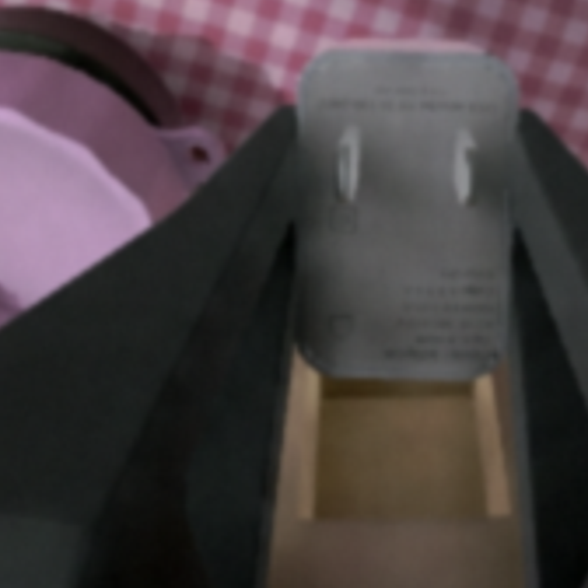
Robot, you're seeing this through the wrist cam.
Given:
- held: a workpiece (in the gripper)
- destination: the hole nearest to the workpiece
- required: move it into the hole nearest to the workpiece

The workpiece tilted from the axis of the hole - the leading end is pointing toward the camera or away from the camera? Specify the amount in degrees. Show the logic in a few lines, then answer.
If it were straight, the workpiece would be seen about 49° from end-on
It's seen about 71° from end-on
Its tail end leans 71 - 49 = 22° away from the camera, so its leading end points toward the camera
Answer: toward, 22 degrees

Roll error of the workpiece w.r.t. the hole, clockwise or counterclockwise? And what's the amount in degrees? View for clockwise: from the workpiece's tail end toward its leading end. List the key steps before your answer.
Across its leading end, its midline runs from [321, 320] to [481, 324]
Matched to the hole, that would run from [321, 320] to [480, 323]
So it's rolled about 2° clockwise
Answer: clockwise, 2 degrees

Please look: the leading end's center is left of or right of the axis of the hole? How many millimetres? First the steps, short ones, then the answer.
Leading end at [401, 322], hole at [399, 400]
Gap along the axis ≈ 16.3 mm
Pushed straight in, it lands at [401, 399]
Its miss has a component of 1.2 px right
Scale that way ≈ 6.51 px/mm
Offset = 1.2 / 6.51 = 0.2 mm
Answer: right, 0.2 mm

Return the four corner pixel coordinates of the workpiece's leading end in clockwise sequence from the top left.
[332, 278], [470, 281], [495, 381], [306, 376]

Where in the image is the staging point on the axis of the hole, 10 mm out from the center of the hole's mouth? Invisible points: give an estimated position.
[400, 354]

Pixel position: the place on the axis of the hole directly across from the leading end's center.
[400, 323]

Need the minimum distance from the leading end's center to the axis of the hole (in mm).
0.2 mm

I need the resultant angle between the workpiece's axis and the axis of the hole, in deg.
22 degrees
